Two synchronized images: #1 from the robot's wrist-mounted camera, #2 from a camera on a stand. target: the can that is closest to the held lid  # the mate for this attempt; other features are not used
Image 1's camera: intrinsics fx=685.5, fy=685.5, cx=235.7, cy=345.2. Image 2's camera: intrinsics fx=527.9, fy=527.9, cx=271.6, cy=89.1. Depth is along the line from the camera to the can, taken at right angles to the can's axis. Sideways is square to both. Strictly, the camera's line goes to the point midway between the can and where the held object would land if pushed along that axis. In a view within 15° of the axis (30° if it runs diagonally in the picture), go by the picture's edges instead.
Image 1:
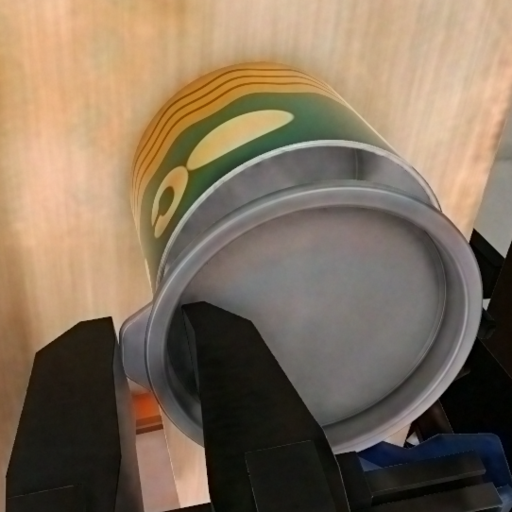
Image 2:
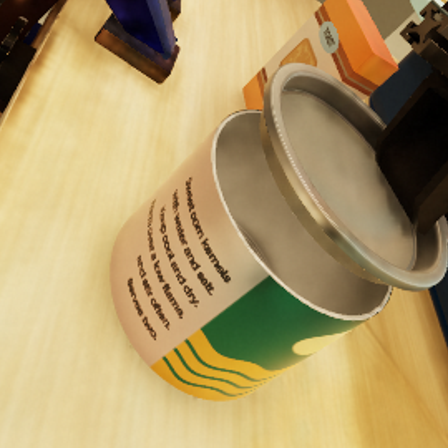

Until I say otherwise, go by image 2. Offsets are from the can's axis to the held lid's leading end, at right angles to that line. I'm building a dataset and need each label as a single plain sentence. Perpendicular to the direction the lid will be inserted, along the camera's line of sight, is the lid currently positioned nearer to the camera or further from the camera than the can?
It is positioned further from the camera.
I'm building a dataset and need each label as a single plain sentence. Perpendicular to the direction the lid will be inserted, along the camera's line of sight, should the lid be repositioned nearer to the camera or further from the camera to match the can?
It should be repositioned nearer to the camera.
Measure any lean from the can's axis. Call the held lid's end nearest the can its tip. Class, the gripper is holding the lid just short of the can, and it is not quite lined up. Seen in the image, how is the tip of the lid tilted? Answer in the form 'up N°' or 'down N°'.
up 3.4°
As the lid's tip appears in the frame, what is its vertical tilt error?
Tip tilted up
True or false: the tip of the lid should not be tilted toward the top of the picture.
True
